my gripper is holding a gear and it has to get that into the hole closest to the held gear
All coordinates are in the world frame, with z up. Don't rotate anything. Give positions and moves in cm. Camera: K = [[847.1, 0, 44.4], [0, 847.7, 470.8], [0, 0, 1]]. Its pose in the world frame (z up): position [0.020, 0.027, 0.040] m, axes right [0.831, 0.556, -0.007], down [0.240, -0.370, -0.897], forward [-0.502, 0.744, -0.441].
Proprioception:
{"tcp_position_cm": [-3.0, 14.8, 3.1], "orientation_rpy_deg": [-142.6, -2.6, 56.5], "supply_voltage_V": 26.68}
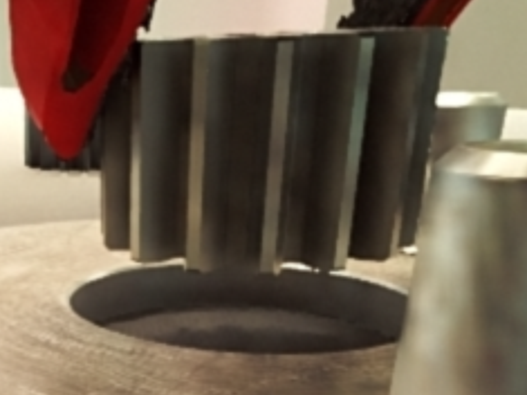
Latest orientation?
[-142.6, -2.6, 56.5]
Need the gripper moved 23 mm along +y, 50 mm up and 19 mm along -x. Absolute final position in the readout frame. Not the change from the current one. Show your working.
Now at [-3.0, 14.8, 3.1]
Move by [-1.9, 2.3, 5.0]
x: -3.0 - 1.9 = -4.9
y: 14.8 + 2.3 = 17.1
z: 3.1 + 5.0 = 8.1
Answer: [-4.9, 17.1, 8.1]
